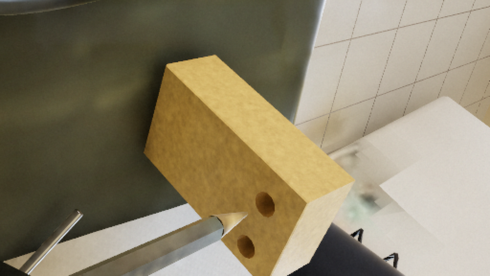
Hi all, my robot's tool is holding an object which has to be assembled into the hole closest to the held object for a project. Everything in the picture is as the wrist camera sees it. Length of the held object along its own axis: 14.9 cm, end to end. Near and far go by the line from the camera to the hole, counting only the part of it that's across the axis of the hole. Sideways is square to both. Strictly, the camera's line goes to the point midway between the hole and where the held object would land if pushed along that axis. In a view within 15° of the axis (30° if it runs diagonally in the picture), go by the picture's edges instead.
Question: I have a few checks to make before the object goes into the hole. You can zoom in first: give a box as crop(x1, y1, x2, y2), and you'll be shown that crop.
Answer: crop(160, 96, 340, 276)
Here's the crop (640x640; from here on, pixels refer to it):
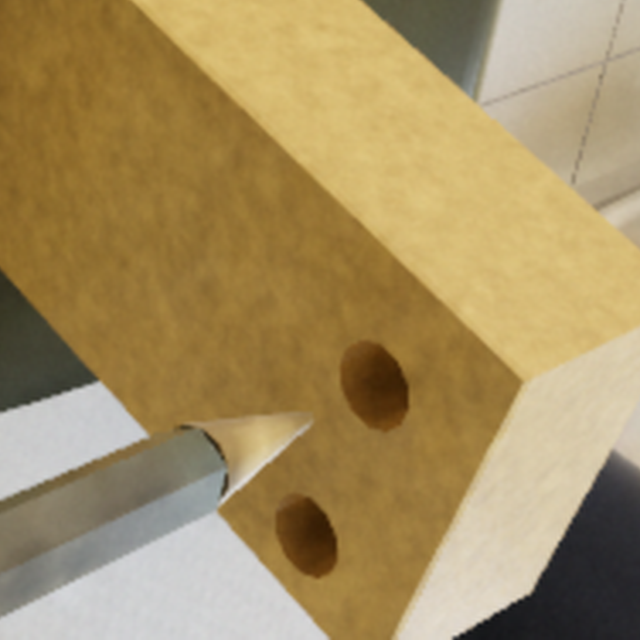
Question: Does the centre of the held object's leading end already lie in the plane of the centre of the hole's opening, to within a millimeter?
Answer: No
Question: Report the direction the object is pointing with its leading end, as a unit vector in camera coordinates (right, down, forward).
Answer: [0.54, -0.14, 0.83]
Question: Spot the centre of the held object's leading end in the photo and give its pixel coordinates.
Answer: (309, 417)
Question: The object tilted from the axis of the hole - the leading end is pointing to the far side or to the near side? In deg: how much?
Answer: Far side, 15°
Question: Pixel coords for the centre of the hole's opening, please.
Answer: (373, 385)
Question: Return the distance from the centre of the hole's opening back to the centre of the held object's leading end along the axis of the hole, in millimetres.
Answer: 7.4 mm
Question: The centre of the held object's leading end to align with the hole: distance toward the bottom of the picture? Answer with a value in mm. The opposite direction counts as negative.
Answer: -0.1
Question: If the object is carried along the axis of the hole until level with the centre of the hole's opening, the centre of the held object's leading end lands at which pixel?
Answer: (373, 387)
